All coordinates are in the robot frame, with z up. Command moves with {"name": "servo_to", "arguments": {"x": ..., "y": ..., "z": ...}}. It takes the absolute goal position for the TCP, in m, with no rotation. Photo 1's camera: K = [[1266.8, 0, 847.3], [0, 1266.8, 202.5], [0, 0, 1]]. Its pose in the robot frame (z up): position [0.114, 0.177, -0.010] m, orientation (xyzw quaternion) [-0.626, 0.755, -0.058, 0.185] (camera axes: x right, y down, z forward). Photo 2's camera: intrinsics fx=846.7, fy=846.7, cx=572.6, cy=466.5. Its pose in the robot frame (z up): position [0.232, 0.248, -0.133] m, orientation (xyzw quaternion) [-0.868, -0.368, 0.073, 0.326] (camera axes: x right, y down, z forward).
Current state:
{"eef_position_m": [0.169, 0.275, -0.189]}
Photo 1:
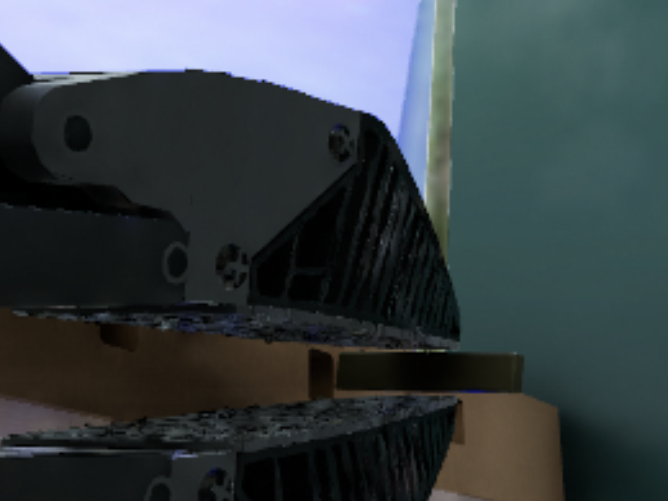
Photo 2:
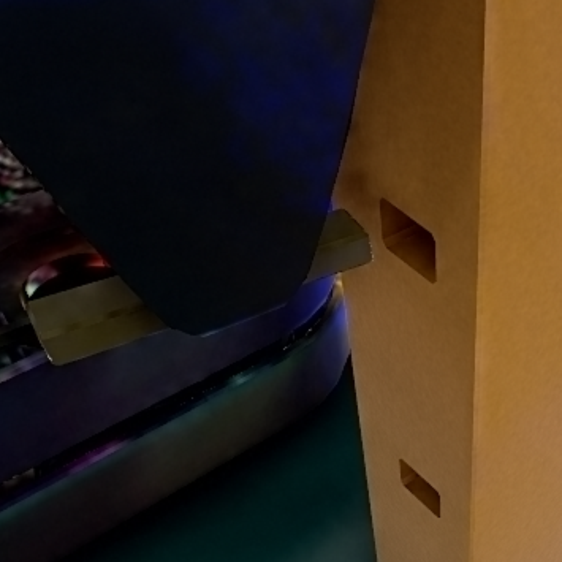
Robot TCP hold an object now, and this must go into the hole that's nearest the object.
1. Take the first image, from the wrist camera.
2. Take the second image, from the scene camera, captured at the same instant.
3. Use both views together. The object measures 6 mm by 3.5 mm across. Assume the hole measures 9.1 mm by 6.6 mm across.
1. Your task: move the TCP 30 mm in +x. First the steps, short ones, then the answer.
Now at [0.169, 0.275, -0.189]
Move by [0.030, 0.000, 0.000]
x: 0.169 + 0.030 = 0.199
y: 0.275 + 0.000 = 0.275
z: -0.189 + 0.000 = -0.189
Final answer: {"name": "servo_to", "arguments": {"x": 0.199, "y": 0.275, "z": -0.189}}
